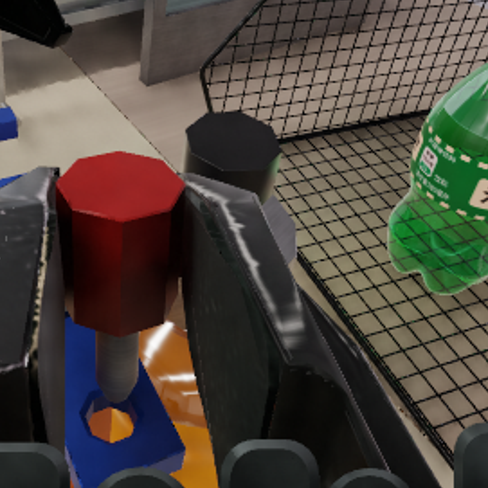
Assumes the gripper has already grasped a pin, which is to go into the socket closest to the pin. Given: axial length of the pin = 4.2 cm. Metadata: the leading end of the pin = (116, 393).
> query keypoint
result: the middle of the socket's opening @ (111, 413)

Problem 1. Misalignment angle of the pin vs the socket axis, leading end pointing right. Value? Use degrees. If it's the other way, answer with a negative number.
2
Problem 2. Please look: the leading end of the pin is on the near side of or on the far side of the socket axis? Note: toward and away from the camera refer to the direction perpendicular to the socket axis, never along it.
far side
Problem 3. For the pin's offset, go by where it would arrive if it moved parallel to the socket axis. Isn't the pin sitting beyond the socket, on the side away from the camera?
Yes
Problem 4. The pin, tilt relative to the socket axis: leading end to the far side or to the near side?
near side
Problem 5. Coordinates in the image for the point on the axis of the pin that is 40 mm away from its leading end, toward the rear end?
(120, 193)
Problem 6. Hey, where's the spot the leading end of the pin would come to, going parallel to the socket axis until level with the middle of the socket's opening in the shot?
(115, 402)
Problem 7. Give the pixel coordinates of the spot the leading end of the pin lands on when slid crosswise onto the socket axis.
(112, 405)
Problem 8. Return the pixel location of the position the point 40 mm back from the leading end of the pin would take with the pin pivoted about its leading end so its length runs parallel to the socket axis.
(128, 223)
